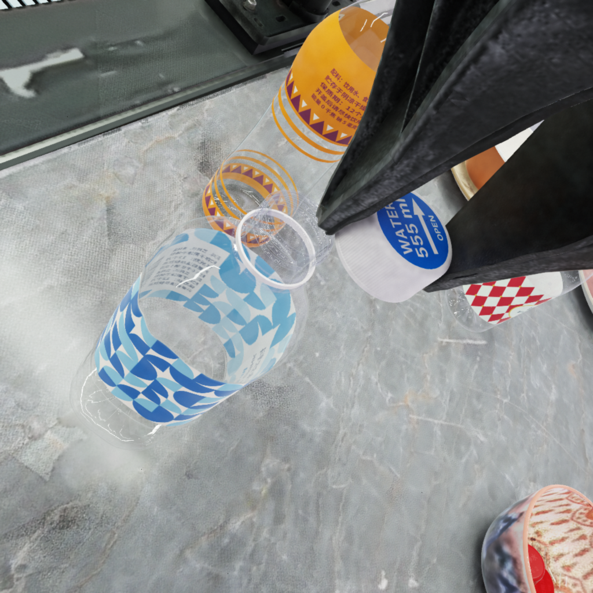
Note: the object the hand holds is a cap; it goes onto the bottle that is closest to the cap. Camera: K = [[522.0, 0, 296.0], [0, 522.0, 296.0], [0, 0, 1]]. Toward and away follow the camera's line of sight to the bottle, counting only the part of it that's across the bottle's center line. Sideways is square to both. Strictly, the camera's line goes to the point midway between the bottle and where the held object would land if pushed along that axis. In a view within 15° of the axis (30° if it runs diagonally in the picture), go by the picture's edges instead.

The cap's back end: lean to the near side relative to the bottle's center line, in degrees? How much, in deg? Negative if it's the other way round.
0
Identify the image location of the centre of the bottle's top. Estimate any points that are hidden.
(301, 224)
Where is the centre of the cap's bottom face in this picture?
(378, 254)
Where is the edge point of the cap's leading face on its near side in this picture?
(352, 280)
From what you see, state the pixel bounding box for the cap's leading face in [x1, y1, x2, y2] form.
[334, 209, 418, 302]
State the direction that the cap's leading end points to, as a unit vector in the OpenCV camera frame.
[-0.52, 0.42, 0.74]
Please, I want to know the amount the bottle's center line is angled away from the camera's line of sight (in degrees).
48 degrees
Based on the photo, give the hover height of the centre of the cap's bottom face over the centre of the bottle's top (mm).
16.9 mm
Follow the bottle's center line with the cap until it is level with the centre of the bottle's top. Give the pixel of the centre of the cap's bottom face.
(343, 280)
